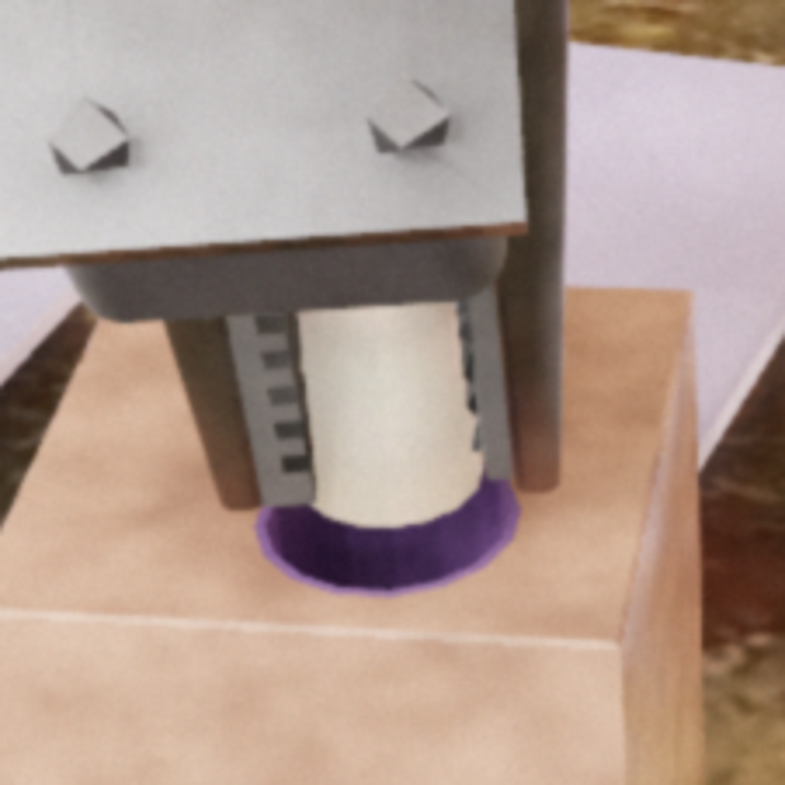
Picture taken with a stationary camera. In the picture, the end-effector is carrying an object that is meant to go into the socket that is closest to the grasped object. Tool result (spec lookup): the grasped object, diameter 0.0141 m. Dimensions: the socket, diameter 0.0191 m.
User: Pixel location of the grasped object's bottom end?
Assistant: (391, 476)
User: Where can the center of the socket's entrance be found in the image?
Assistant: (387, 517)
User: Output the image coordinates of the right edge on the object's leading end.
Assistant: (482, 468)
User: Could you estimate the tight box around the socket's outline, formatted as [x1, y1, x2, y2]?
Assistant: [268, 450, 507, 589]
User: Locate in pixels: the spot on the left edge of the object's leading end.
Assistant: (299, 484)
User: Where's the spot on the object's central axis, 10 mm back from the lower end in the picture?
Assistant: (381, 367)
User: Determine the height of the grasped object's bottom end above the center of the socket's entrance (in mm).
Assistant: 5.2 mm
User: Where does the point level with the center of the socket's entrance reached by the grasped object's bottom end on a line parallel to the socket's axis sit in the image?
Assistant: (395, 530)
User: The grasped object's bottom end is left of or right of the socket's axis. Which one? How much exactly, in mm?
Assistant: right, 0.5 mm
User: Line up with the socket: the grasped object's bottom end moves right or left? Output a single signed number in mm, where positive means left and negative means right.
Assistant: 0.5
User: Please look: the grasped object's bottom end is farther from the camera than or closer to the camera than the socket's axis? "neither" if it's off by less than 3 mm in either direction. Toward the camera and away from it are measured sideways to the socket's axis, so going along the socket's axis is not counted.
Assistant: neither
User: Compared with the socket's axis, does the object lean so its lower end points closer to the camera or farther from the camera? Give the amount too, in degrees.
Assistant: closer, 1°
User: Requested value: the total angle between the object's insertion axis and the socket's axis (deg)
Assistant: 1°
